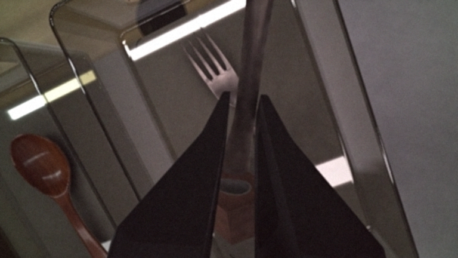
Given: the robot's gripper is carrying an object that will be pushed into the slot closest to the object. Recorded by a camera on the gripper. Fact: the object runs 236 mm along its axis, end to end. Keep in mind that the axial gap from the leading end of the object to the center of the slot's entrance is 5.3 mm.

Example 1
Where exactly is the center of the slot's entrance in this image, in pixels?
(232, 186)
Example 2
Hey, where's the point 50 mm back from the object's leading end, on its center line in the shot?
(240, 121)
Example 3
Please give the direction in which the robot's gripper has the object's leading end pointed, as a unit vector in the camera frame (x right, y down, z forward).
[-0.05, 0.65, 0.76]
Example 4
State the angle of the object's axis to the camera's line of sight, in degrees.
31°
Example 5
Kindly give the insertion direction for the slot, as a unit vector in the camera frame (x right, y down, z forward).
[0.07, 0.71, 0.70]
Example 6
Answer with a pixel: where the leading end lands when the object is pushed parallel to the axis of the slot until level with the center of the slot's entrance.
(234, 178)
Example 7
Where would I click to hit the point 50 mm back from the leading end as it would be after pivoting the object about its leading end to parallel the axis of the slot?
(228, 115)
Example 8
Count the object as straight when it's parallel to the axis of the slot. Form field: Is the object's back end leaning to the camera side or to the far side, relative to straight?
The back end leans 5° to the camera side.
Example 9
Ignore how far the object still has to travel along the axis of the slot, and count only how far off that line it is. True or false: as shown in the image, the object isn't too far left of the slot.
True
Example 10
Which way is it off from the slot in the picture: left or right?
Right
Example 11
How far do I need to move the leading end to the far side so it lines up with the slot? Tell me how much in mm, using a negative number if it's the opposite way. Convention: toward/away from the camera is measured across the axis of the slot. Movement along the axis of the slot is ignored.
-6.2
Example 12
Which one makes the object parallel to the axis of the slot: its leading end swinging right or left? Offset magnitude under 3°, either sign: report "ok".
Right
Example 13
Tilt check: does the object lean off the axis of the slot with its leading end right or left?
Left
